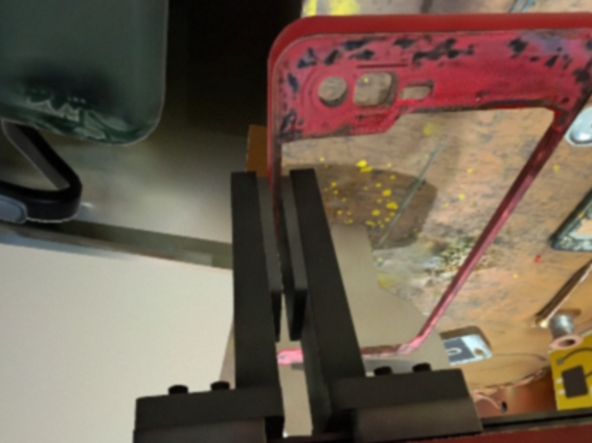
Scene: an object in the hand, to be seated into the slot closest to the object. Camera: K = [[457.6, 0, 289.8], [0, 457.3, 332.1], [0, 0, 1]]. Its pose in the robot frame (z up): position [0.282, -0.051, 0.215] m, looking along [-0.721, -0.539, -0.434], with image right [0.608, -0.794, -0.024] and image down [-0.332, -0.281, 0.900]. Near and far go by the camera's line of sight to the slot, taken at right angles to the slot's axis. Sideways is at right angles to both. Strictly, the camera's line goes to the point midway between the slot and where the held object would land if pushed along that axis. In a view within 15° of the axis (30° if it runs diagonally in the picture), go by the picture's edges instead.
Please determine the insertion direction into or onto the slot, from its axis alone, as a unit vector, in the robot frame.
[-0.82, -0.58, 0.00]
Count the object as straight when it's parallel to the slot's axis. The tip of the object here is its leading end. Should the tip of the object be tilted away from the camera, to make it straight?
Yes
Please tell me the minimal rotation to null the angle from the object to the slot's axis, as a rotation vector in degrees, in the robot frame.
[1, -2, 1]
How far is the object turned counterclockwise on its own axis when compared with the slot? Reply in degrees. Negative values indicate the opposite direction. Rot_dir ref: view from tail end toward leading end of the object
+8
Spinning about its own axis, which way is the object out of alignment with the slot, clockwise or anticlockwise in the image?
It's out anticlockwise.
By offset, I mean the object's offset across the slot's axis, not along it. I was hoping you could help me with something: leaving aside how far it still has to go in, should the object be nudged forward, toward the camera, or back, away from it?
back
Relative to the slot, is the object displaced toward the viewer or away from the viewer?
Toward the viewer
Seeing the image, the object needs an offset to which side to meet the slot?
The right
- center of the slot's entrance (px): (354, 365)
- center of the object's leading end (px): (342, 355)
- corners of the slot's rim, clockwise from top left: (291, 356), (417, 360), (418, 374), (290, 369)
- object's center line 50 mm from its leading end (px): (361, 302)
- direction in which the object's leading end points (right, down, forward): [-0.05, 0.47, 0.88]
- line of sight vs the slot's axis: 24 degrees
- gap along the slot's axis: 51.6 mm
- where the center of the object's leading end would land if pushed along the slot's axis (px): (330, 389)
